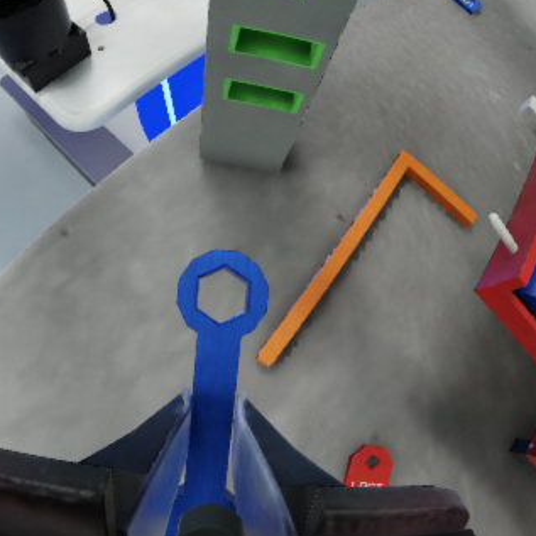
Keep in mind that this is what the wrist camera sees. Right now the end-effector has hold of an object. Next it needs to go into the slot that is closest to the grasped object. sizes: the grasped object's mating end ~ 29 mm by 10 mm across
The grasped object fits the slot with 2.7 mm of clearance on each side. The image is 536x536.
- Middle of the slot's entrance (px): (275, 46)
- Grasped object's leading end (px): (226, 252)
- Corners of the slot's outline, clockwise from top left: (238, 26), (318, 44), (310, 66), (234, 50)
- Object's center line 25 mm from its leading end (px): (219, 327)
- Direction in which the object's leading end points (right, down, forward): [0.09, -1.00, 0.02]
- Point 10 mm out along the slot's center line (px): (273, 62)
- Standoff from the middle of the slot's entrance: 97 mm
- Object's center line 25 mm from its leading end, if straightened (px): (213, 326)
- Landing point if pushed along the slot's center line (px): (262, 44)
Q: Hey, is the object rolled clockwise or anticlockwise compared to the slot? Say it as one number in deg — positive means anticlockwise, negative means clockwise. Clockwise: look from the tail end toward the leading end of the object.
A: 1
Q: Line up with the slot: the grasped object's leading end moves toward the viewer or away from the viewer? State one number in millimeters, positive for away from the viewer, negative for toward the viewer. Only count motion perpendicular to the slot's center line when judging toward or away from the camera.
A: 0
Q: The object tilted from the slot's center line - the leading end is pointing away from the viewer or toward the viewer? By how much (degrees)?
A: Toward, 8°
